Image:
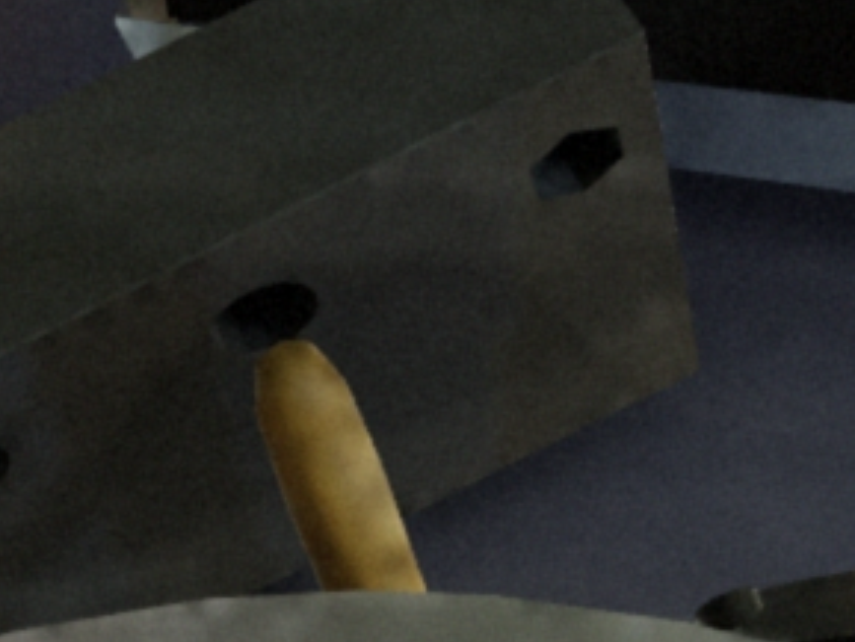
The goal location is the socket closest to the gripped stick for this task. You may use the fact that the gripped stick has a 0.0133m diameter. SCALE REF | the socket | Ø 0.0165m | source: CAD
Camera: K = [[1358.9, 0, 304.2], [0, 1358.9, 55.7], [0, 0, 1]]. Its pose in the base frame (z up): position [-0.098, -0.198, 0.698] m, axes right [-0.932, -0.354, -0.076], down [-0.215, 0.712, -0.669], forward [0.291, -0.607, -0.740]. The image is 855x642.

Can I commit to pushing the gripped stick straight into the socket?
Not yet. Shift the gripped stick 2.7 mm to the far side. Then push it straight in.
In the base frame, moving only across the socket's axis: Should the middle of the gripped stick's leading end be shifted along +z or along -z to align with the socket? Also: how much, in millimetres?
-z, 2.7 mm
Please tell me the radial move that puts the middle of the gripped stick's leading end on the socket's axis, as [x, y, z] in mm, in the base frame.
[0.1, 0.1, -2.7]
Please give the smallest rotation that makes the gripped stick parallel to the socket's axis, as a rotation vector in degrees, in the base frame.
[0, 0, 1]
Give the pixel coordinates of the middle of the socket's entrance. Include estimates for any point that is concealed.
(265, 318)
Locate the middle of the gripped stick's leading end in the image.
(280, 348)
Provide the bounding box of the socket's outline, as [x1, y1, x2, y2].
[211, 282, 317, 353]
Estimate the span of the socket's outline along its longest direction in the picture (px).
115 px
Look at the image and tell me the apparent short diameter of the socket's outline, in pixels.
59 px
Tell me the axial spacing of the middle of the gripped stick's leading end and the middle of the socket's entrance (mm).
7.0 mm
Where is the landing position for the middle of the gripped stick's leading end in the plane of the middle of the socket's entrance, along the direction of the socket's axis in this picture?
(264, 308)
